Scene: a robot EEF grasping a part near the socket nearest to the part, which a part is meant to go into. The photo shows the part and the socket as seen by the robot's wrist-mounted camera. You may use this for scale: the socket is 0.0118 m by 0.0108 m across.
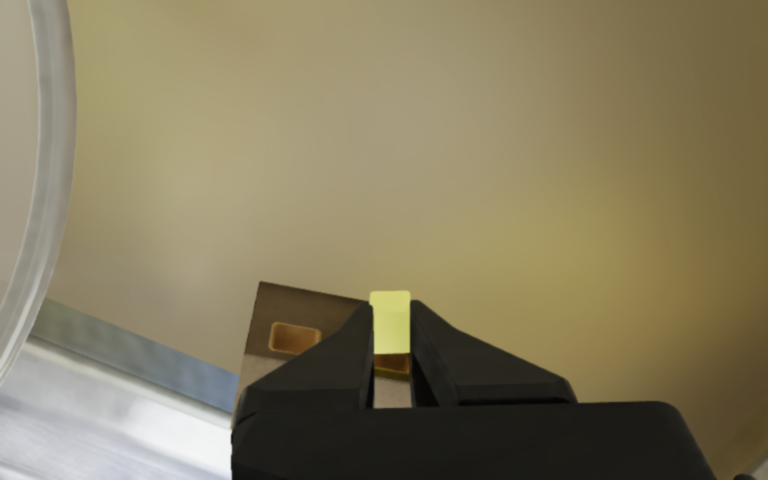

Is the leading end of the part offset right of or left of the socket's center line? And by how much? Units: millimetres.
Left, 0.9 mm

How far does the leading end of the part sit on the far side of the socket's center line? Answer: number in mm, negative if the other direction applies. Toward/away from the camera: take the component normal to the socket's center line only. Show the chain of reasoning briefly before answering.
Leading end at [391, 344], socket at [392, 356]
Gap along the axis ≈ 7.0 mm
Pushed straight in, it lands at [385, 366]
Its miss has a component of 10.7 px towards the camera
Scale that way ≈ 2.35 px/mm
Offset = 10.7 / 2.35 = 4.6 mm
Answer: -4.6

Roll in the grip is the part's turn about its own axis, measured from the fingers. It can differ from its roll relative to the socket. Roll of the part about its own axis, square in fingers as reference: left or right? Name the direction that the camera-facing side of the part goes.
Left

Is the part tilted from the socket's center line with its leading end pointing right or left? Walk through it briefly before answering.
Leading end at [391, 344]
10 mm back along its center line: [390, 312]
If it were straight, that would be at [401, 313]
The difference has a component of 11.2 px left
At about 4.04 px/mm, that's 11.2 / 4.04 = 2.8 mm
Its tail end leans asin(2.8 / 10) = 16° that way, so its leading end points right
Answer: Right

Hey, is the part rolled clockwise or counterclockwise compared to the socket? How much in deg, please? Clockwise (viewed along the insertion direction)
Clockwise, 3°
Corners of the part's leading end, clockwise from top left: [373, 334], [411, 333], [411, 355], [371, 356]
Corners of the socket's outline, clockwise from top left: [370, 340], [412, 348], [414, 374], [370, 366]
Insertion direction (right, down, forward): [-0.23, 0.84, 0.49]
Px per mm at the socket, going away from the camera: 2.3
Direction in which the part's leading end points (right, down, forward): [0.05, 0.87, 0.49]
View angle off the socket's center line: 53°
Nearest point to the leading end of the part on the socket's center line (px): [398, 335]
